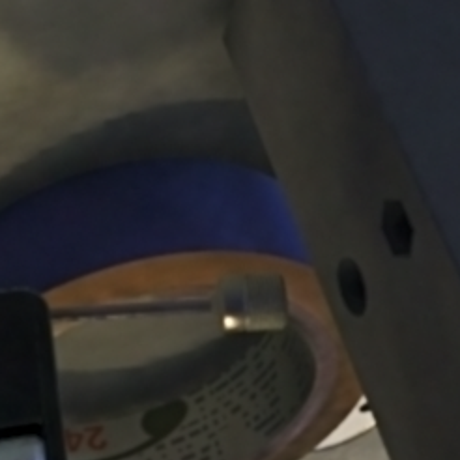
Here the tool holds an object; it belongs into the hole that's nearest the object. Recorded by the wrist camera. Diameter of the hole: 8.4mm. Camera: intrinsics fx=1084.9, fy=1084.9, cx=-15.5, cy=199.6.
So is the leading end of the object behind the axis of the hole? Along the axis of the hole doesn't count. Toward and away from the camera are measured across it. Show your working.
Leading end at x=282, y=300, hole at x=351, y=286
Gap along the axis ≈ 12.1 mm
Pushed straight in, it lands at x=368, y=283
Its miss has a component of 17.4 px toward the viewer
Scale that way ≈ 3.28 px/mm
Offset = 17.4 / 3.28 = 5.3 mm
=> no
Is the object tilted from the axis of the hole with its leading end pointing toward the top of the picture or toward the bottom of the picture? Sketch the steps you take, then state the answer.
Leading end at x=282, y=300
30 mm back along its center line: x=54, y=315
If it were straight, that would be at x=62, y=343
The difference has a component of 30.0 px toward the top of the picture
At about 7.7 px/mm, that's 30.0 / 7.7 = 3.9 mm
Its tail end leans asin(3.9 / 30) = 7° that way, so its leading end points toward the bottom of the picture
=> down
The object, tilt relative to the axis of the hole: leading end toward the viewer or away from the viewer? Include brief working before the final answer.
If it were straight, the object would be seen about 69° from end-on
It's seen about 80° from end-on
Its tail end leans 80 - 69 = 11° away from the viewer, so its leading end points toward the viewer
=> toward
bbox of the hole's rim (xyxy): [337, 256, 367, 316]
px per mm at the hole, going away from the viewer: 3.2
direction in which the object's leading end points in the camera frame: [0.99, -0.08, -0.09]
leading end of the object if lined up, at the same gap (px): x=268, y=303
